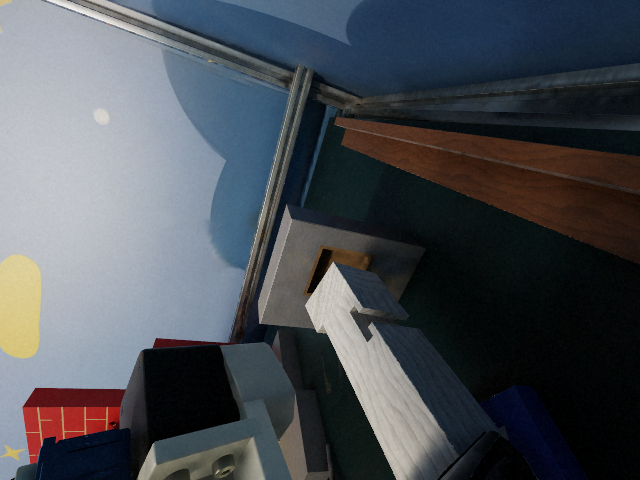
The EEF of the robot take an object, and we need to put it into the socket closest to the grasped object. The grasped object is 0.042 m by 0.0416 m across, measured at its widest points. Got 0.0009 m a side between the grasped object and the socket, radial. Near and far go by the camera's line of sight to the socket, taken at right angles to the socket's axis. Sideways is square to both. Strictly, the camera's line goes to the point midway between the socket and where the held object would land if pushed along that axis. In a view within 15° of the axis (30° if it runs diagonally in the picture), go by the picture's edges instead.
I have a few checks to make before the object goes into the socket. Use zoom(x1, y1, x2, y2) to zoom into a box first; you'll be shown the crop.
zoom(180, 180, 470, 470)
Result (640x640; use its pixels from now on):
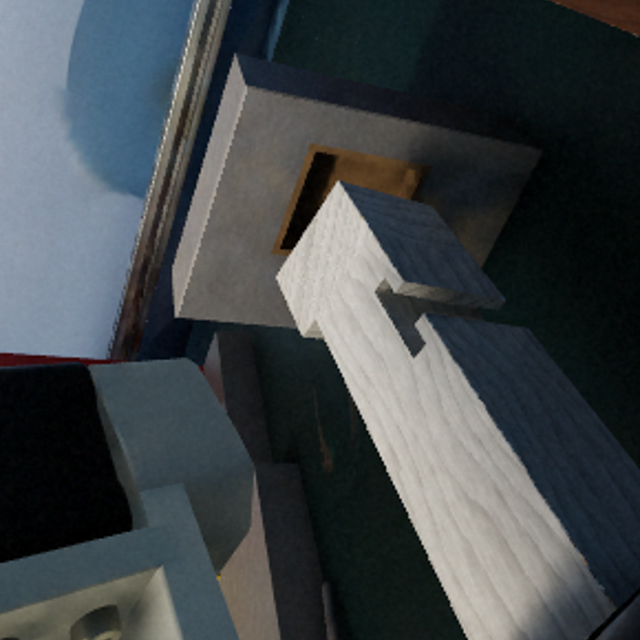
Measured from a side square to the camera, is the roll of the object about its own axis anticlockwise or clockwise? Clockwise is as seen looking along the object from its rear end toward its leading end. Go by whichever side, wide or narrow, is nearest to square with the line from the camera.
Anticlockwise
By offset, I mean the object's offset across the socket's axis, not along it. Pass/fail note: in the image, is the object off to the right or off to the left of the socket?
Off to the left
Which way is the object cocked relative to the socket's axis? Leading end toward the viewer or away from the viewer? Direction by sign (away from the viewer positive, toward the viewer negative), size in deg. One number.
-9
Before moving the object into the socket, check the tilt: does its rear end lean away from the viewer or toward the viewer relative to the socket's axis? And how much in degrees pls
Away, 9°
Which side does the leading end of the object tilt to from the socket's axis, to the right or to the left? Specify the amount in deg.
Left, 5°
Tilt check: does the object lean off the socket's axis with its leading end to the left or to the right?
Left
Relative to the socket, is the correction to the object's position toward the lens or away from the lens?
Away from the lens
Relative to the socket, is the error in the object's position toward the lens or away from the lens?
Toward the lens
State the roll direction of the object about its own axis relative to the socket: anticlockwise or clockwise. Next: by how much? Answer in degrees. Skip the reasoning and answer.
Clockwise, 11°
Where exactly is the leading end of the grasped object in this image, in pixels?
[355, 240]
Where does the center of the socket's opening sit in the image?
[351, 210]
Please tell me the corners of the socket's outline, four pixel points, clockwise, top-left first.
[315, 151], [423, 171], [382, 262], [279, 248]
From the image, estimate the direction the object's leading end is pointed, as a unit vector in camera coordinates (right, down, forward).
[-0.35, -0.54, 0.77]
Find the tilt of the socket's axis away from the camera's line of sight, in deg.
38°
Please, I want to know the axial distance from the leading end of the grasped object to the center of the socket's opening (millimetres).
25.1 mm
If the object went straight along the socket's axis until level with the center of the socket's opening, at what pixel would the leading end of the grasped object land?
[336, 199]
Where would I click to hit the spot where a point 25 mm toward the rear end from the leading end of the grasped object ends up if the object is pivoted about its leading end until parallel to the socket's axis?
[377, 289]
